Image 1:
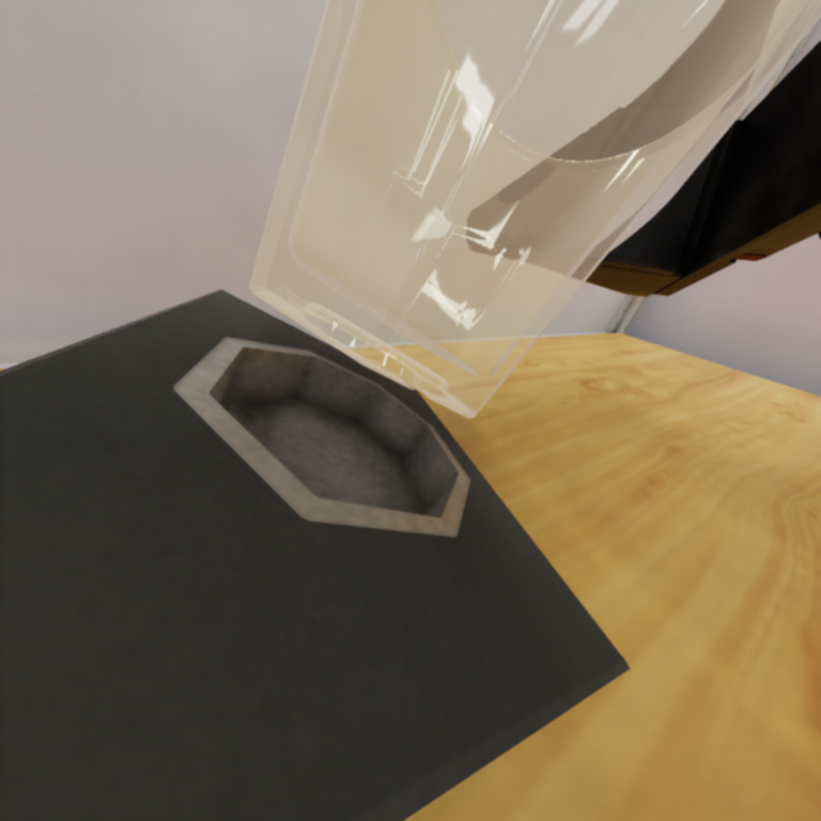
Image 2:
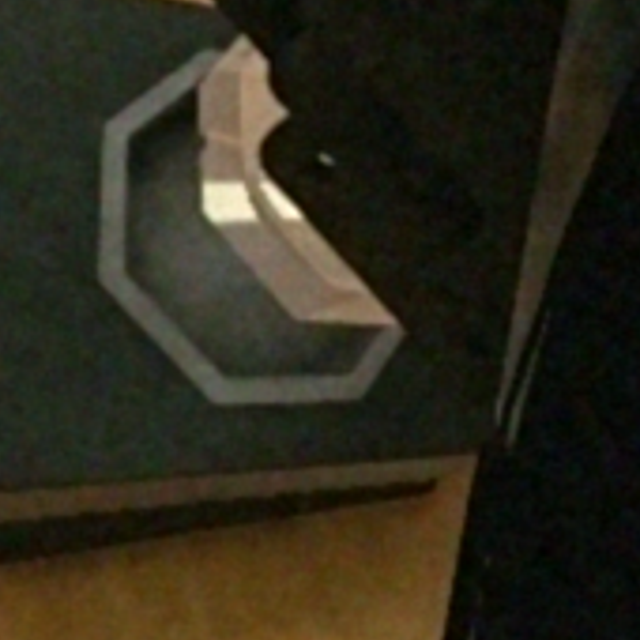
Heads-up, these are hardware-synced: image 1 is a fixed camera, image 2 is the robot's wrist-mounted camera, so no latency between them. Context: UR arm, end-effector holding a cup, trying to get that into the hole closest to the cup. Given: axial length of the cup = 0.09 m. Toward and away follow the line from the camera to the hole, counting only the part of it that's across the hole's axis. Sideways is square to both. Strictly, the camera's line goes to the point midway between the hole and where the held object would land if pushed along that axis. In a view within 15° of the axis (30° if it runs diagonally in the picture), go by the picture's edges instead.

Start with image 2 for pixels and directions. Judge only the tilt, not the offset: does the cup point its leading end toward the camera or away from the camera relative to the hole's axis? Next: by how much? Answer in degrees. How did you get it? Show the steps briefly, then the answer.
If it were straight, the cup would be seen about 39° from end-on
It's seen about 44° from end-on
Its back end leans 44 - 39 = 5° away from the camera, so its leading end points toward the camera
So: toward, 5°
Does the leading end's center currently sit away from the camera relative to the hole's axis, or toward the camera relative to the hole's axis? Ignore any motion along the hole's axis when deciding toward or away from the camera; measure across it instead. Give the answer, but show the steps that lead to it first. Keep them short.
Image 2: leading end at [334, 171], hole at [278, 214]
Image 1: leading end at [378, 355], hole at [360, 415]
Let g be the gap along the axis, d the offset away from image 2's camera, and s the offset downward in image 2
s ≈ -0.2 mm
In image 2 it looks 14.2 mm out along the axis: 0.57 g + 0.82 d = 14.2
In image 1 it looks 17.0 mm out along the axis: 0.92 g + 0.19 d + 0.35 s = 17.0
Solving: g = 17.5 mm, d = 5.2 mm
So: away
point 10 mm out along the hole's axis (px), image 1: [377, 388]
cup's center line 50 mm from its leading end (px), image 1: [477, 174]
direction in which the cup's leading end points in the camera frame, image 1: [-0.51, 0.84, 0.20]
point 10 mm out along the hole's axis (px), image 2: [301, 197]
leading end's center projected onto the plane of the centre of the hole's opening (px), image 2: [294, 201]
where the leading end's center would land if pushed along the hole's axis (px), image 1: [349, 405]
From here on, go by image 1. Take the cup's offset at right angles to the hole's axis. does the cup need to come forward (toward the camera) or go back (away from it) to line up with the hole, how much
forward, 2.4 mm
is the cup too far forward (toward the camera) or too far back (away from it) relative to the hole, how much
too far back, 2.4 mm
